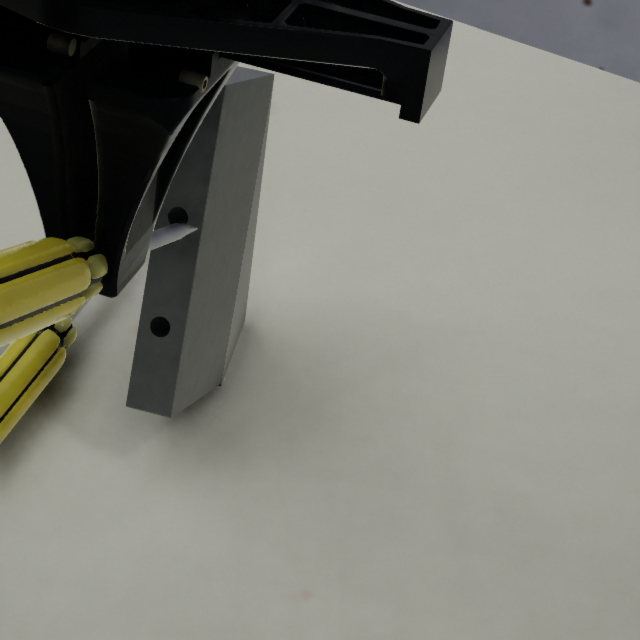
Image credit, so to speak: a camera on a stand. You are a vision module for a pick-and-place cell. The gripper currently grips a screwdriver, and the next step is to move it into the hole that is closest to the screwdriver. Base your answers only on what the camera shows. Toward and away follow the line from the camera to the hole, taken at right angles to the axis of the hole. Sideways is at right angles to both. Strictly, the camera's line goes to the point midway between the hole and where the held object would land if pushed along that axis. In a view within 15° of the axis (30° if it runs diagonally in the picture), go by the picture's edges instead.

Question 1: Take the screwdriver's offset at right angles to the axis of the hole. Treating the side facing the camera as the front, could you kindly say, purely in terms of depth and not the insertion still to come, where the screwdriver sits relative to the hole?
In front of it
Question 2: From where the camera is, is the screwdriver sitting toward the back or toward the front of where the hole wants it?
front
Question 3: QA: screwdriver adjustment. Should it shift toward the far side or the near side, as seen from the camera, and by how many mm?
Far side, 5.7 mm
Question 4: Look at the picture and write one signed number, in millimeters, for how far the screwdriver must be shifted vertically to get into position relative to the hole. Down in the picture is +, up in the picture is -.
-4.0 mm
